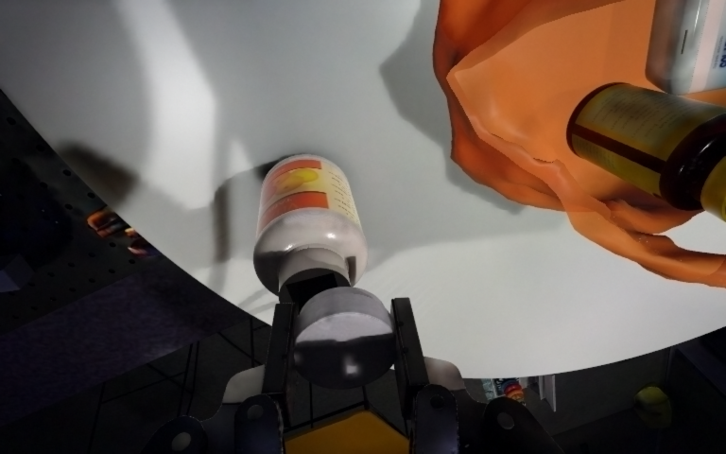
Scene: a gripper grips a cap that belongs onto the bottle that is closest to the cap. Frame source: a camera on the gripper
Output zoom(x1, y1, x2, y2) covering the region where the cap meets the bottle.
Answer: zoom(210, 190, 440, 420)
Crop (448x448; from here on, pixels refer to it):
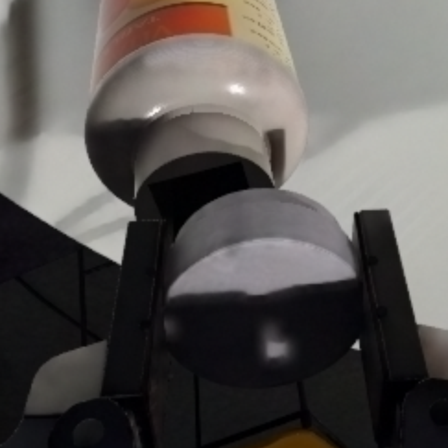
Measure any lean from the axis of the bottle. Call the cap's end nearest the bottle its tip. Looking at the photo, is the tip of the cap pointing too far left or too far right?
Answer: It's pointing too far right.
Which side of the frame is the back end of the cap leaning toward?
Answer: Left
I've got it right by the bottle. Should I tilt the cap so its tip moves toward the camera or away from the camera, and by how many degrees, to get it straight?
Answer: Tip toward the camera, 6.5°
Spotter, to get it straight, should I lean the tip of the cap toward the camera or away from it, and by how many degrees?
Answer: Toward the camera, 6.5°
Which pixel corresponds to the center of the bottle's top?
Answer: (206,205)
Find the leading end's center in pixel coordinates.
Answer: (260,257)
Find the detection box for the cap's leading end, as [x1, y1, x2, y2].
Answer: [172, 188, 346, 319]
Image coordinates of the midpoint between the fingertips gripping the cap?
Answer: (262,243)
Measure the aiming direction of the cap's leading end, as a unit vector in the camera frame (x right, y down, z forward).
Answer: [-0.10, -0.48, 0.87]
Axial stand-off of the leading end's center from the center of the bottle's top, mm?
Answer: 17.3 mm
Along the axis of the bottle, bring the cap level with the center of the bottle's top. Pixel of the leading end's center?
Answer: (250,198)
